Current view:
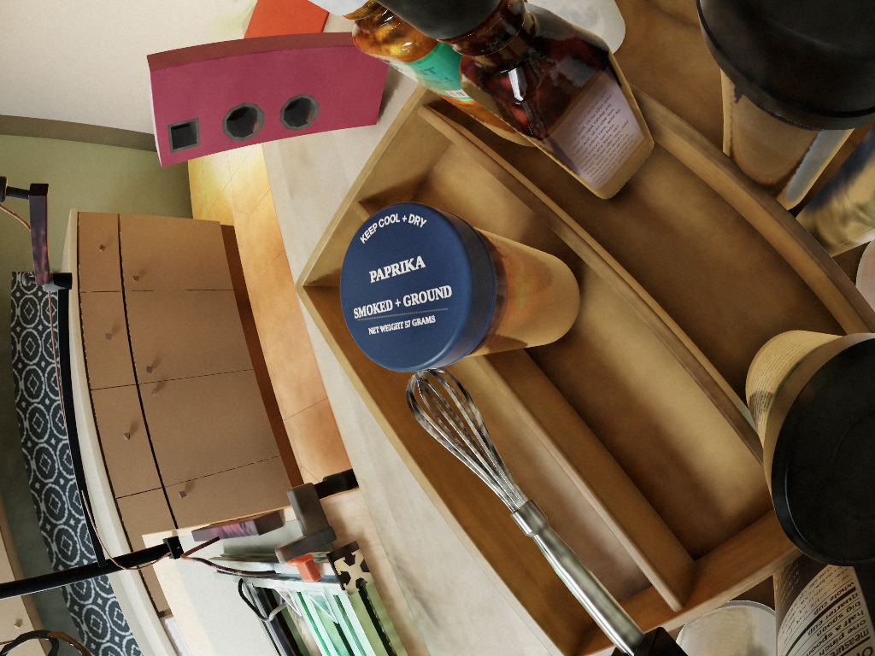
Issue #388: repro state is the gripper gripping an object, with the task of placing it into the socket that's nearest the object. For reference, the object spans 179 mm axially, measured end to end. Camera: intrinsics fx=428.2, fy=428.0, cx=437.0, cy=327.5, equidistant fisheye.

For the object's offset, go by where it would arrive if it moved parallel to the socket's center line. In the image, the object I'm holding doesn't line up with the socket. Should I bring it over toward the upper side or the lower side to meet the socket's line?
lower
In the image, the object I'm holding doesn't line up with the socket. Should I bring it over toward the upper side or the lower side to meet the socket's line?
lower
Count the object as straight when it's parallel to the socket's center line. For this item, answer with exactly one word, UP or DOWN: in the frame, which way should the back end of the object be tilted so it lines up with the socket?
DOWN
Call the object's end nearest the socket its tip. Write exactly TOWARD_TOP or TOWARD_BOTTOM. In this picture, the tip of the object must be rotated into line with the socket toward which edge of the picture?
TOWARD_TOP
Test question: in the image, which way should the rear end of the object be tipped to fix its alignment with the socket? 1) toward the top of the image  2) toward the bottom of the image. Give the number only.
2
